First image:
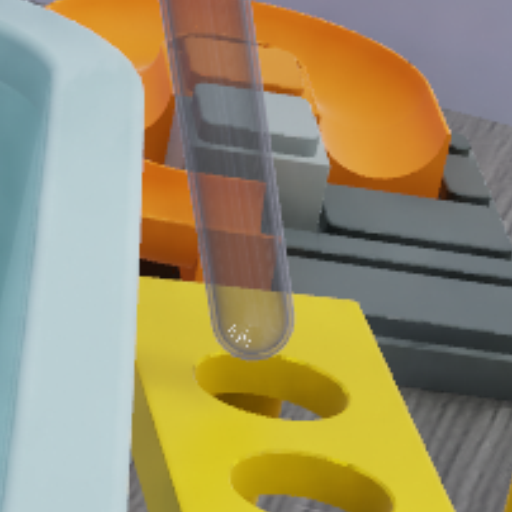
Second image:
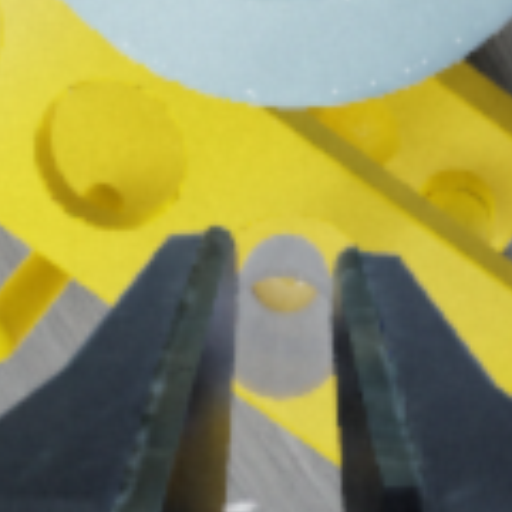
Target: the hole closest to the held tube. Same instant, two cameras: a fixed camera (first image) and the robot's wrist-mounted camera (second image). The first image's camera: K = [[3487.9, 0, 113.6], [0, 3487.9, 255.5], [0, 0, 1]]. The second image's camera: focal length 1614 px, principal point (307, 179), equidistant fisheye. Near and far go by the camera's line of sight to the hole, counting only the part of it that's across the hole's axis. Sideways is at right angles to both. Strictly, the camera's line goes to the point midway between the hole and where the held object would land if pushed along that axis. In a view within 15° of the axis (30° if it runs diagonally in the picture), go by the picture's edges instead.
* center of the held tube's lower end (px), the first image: (258, 355)
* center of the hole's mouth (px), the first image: (271, 384)
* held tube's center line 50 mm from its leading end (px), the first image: (208, 24)
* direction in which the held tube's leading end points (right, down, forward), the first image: [0.15, 0.88, 0.45]
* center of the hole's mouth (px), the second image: (293, 288)
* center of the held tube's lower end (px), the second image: (285, 273)
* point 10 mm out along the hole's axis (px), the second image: (282, 315)
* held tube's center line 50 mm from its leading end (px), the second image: (283, 308)
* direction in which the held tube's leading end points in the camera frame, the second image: [-0.01, -0.02, 1.00]
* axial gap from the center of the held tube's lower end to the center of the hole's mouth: 5.4 mm
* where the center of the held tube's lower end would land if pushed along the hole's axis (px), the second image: (292, 259)
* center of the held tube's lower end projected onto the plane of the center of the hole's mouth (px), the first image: (251, 390)
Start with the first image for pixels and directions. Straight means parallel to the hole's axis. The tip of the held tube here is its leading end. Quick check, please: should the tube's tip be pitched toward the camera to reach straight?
Yes
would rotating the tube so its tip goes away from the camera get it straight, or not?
no
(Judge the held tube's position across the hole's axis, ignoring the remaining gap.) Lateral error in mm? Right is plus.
-2.6 mm
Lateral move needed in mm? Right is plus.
2.6 mm
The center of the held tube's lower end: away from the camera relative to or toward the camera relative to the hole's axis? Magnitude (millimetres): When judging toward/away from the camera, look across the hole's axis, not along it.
toward, 3.4 mm
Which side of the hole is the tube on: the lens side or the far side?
the lens side
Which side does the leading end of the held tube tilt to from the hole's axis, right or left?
right
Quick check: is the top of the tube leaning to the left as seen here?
Yes.
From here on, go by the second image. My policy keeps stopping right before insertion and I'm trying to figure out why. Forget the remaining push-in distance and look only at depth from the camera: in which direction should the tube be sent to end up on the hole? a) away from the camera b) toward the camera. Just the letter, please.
a
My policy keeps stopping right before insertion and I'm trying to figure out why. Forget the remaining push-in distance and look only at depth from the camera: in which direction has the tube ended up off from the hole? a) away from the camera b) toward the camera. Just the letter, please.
b
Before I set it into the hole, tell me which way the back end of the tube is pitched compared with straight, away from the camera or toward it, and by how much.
Toward the camera by 19°
